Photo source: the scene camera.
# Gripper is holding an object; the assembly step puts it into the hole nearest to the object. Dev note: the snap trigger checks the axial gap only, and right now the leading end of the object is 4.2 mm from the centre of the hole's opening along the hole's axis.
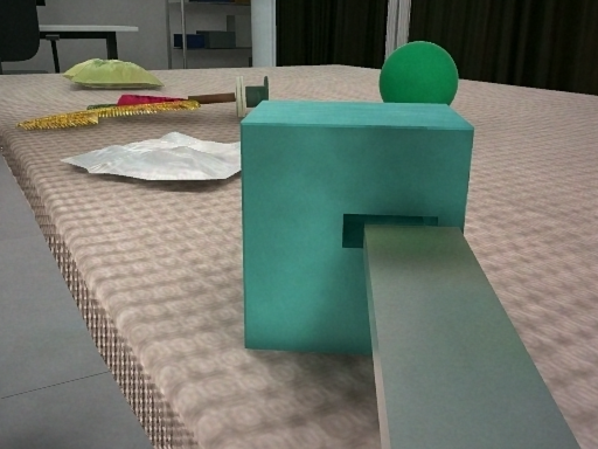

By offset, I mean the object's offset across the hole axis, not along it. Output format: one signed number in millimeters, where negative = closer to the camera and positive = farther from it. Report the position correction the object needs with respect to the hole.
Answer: -1.8
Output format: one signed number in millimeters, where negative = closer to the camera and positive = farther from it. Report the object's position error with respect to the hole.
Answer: 1.8
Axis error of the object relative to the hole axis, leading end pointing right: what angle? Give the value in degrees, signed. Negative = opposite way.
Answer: 0
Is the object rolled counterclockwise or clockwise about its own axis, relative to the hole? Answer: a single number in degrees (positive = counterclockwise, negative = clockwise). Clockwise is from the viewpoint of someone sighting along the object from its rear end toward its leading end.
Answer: 0
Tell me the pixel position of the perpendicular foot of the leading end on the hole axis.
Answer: (390, 238)
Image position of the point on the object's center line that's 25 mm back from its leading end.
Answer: (424, 286)
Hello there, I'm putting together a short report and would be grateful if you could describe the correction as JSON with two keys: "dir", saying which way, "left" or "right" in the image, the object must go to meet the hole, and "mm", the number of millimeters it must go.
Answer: {"dir": "left", "mm": 4.2}
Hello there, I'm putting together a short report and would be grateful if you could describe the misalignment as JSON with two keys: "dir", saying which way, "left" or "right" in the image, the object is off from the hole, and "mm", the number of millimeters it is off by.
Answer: {"dir": "right", "mm": 4.2}
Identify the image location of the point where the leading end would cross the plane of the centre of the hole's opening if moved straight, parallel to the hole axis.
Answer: (408, 235)
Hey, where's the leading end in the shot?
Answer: (410, 241)
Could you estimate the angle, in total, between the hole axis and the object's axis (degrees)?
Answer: 0
